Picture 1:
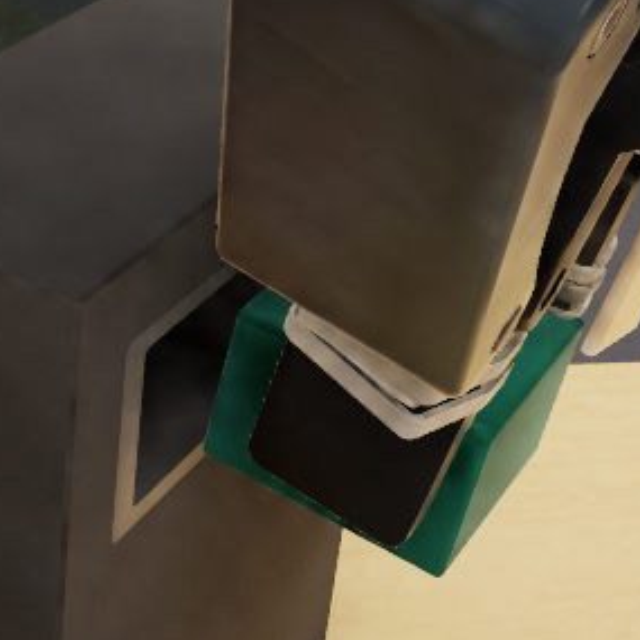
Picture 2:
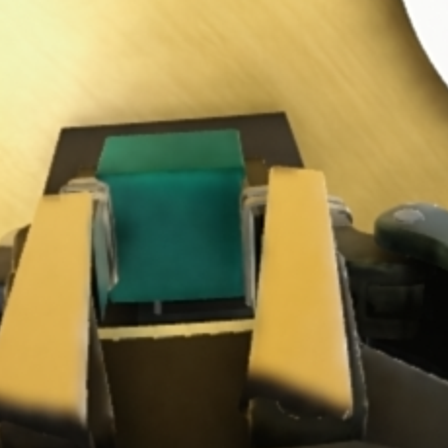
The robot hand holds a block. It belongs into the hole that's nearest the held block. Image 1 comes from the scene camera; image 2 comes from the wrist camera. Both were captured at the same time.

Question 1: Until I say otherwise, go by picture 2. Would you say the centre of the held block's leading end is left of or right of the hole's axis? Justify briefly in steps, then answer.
Leading end at (179,275), hole at (220,279)
Gap along the axis ≈ 3.9 mm
Pushed straight in, it lands at (180,286)
Its miss has a component of 40.2 px left
Scale that way ≈ 3.99 px/mm
Offset = 40.2 / 3.99 = 10.1 mm
Answer: left
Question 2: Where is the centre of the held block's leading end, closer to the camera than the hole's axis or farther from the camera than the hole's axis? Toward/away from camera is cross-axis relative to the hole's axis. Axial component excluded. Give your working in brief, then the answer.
Picture 2: leading end at (179,275), hole at (220,279)
Picture 1: leading end at (282,325), hole at (212,364)
Let g be the gap along the axis, d the offset away from picture 2's camera, and s the offset to the right in picture 2
s ≈ -10.1 mm
In picture 2 it looks 1.4 mm out along the axis: 0.76 g + 0.65 d + 0.02 s = 1.4
In picture 1 it looks -7.8 mm across the axis (down is positive): 0.78 d + 0.62 s = -7.8
Solving: g = 3.8 mm, d = -2.0 mm
Answer: closer
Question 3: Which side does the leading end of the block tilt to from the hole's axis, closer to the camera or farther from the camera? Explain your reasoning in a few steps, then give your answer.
Leading end at (179,275)
30 mm back along its center line: (171,166)
If it were straight, that would be at (170,173)
The difference has a component of 8.1 px farther from the camera
At about 2.31 px/mm, that's 8.1 / 2.31 = 3.5 mm
Its rear end leans asin(3.5 / 30) = 7° that way, so its leading end points closer to the camera
Answer: closer
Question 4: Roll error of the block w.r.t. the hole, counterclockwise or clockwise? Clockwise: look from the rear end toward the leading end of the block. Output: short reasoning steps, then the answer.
Across its leading end, its midline runs from (114,277) to (244,271)
Matched to the hole, that would run from (114,278) to (244,270)
So it's rolled about 2° clockwise
Answer: clockwise
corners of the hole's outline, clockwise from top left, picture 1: (145,350), (287,230), (269,376), (132,509)
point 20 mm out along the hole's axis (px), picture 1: (356,421)
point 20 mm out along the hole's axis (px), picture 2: (217,215)
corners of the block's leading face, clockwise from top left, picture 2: (119,254), (242,248), (247,297), (110,303)
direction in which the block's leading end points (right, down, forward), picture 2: [0.09, 0.96, 0.27]
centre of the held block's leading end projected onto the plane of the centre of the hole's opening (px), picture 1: (255,315)
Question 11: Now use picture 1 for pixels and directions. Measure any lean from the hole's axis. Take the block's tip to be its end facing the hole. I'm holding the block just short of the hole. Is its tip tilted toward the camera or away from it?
Toward the camera.
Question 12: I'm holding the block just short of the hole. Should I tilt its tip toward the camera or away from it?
Away from the camera.
